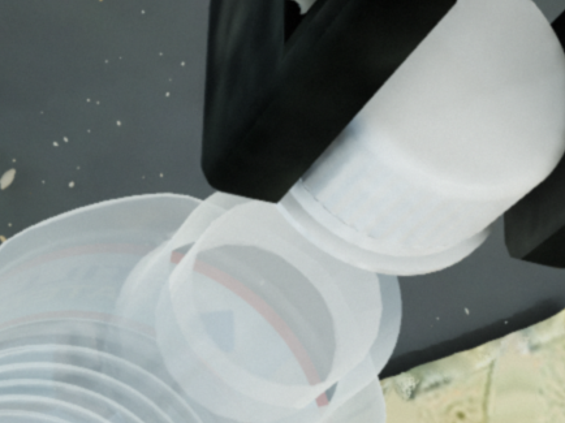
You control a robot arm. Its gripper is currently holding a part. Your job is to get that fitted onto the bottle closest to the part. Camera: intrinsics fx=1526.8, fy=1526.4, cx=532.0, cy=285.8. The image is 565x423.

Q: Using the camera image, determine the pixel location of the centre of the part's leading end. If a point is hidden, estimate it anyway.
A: (377, 144)
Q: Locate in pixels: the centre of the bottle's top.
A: (289, 291)
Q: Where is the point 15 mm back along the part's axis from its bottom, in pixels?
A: (449, 70)
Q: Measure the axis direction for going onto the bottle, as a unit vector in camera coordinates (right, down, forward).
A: [-0.48, 0.35, 0.80]
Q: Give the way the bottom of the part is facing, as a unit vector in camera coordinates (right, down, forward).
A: [-0.50, 0.36, 0.79]
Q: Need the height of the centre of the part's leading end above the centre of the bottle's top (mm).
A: 27.8 mm
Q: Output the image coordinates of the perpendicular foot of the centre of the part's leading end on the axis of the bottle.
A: (393, 188)
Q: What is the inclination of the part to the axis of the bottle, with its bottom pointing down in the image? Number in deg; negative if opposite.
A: +1
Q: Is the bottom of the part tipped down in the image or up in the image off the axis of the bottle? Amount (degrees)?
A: down, 1 deg
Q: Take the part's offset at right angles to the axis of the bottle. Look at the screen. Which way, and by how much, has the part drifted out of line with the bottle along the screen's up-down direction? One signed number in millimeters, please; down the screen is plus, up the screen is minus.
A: -4.3 mm
